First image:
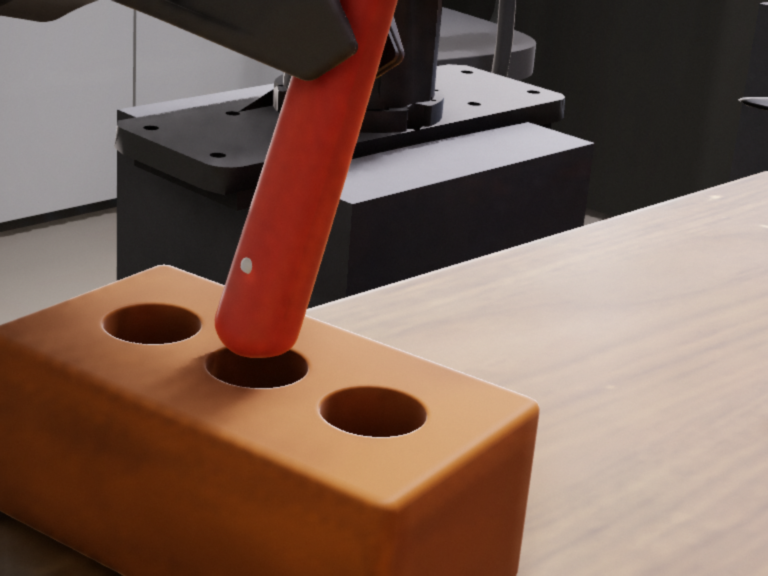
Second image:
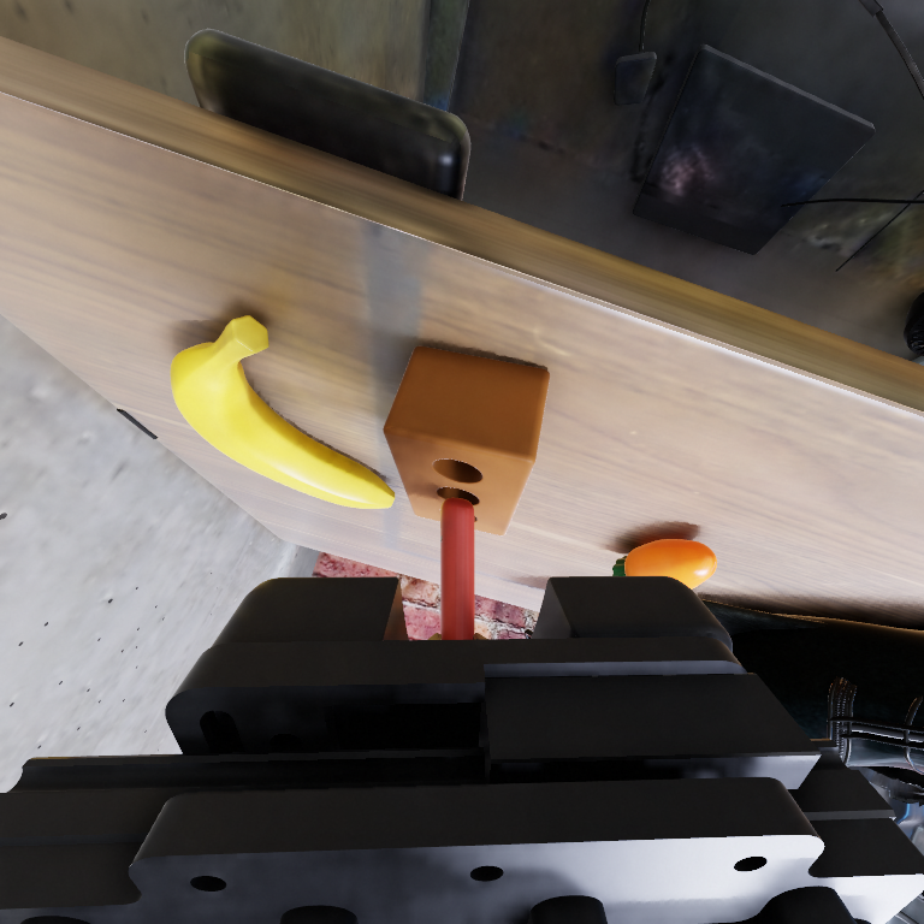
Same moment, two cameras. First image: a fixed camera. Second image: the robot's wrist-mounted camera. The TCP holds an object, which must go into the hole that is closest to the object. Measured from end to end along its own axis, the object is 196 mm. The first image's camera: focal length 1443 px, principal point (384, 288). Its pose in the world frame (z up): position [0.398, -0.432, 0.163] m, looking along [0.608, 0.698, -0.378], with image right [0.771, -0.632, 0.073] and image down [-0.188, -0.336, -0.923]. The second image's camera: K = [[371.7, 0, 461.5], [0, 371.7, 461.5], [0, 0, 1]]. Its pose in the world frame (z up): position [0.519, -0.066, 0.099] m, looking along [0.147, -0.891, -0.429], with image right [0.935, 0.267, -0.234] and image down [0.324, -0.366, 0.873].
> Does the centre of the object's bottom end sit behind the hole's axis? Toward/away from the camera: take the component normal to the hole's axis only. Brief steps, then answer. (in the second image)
The second image: leading end at (457, 498), hole at (457, 496)
The first image: leading end at (248, 352), hole at (257, 365)
Let g be the gap along the axis, d the offset away from the second image's camera, and s the offset to the right in the second image
s ≈ 0.0 mm
In the second image it looks 1.0 mm out along the axis: 0.94 g + 0.34 d = 1.0
In the first image it looks -1.8 mm across the axis (right is positive): 0.72 d + 0.69 s = -1.8
Solving: g = 2.0 mm, d = -2.5 mm
Answer: No

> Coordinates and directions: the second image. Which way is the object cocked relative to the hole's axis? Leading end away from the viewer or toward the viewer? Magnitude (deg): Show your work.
If it were straight, the object would be seen about 70° from end-on
It's seen about 75° from end-on
Its rear end leans 75 - 70 = 5° away from the viewer, so its leading end points toward the viewer
Answer: Toward, 5°

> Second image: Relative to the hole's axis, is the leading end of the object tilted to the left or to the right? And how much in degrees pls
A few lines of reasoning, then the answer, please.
Leading end at (457, 498)
50 mm back along its center line: (448, 619)
If it were straight, that would be at (426, 615)
The difference has a component of 22.1 px to the right
At about 2.52 px/mm, that's 22.1 / 2.52 = 8.8 mm
Its rear end leans asin(8.8 / 50) = 10° that way, so its leading end points to the left
Answer: Left, 10°
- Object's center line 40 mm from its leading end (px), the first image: (295, 158)
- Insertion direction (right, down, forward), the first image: [-0.07, 0.92, 0.38]
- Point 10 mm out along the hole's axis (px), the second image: (452, 517)
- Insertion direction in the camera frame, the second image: [0.23, -0.87, 0.43]
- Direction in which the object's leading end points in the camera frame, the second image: [0.07, -0.94, 0.35]
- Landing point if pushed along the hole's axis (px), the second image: (458, 494)
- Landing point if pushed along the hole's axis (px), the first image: (248, 361)

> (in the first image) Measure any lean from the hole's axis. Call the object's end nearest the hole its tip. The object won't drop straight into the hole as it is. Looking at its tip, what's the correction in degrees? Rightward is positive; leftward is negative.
+11°

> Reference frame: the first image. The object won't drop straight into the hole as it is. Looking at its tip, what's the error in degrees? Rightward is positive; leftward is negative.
-11°

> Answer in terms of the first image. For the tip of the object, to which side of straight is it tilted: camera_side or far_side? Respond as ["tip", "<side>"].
["tip", "camera_side"]

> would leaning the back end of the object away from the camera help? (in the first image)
no
